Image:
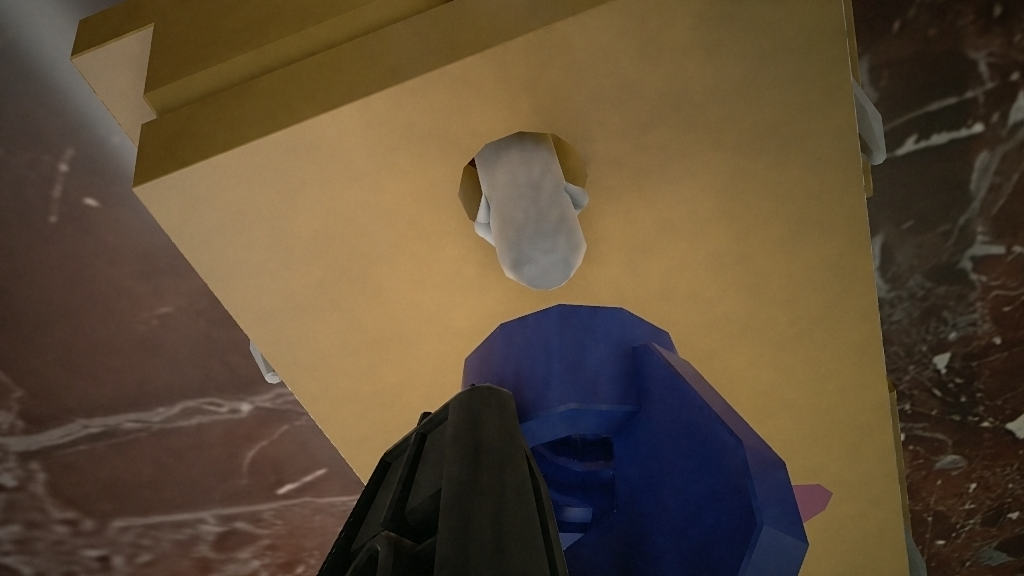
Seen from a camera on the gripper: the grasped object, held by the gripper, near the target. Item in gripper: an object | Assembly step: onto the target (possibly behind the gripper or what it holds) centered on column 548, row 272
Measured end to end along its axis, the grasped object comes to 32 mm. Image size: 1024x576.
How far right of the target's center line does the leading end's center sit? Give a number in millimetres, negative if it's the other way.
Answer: -0.7
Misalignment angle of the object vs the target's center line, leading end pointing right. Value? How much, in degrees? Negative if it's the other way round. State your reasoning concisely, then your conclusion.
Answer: Leading end at [571, 381]
10 mm back along its center line: [581, 465]
If it were straight, that would be at [594, 464]
The difference has a component of 13.0 px left
At about 11.28 px/mm, that's 13.0 / 11.28 = 1.2 mm
Its rear end leans asin(1.2 / 10) = 7° that way, so its leading end points right
Answer: +7
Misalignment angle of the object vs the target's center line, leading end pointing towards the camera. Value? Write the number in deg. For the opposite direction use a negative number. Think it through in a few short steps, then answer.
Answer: Leading end at [571, 381]
10 mm back along its center line: [581, 465]
If it were straight, that would be at [594, 464]
The difference has a component of 2.6 px towards the camera
At about 6.62 px/mm, that's 2.6 / 6.62 = 0.4 mm
Its rear end leans asin(0.4 / 10) = 2° that way, so its leading end points away from the camera
Answer: -2
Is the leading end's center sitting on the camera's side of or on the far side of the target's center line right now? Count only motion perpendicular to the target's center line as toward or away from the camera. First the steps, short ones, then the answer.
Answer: Leading end at [571, 381], target at [548, 272]
Gap along the axis ≈ 12.1 mm
Pushed straight on, it lands at [547, 294]
Its miss has a component of 20.4 px away from the camera
Scale that way ≈ 6.91 px/mm
Offset = 20.4 / 6.91 = 3.0 mm
Answer: far side
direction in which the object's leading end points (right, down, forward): [-0.04, -0.68, 0.73]
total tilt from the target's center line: 7°
